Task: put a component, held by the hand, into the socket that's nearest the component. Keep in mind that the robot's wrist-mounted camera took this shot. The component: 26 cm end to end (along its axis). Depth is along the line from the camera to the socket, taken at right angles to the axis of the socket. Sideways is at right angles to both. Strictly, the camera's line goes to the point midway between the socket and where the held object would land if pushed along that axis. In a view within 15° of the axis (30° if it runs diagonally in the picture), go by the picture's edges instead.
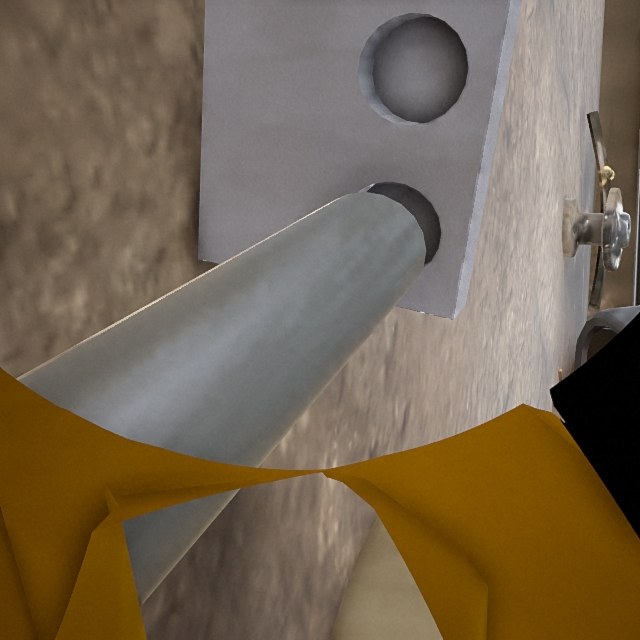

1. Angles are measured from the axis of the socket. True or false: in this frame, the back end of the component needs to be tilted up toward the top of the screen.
True
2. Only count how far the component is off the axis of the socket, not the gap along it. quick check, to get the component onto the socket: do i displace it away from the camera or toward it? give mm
away from the camera, 5.8 mm
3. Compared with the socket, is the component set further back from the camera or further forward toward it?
Further forward
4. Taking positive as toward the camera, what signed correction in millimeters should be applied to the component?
-5.8 mm
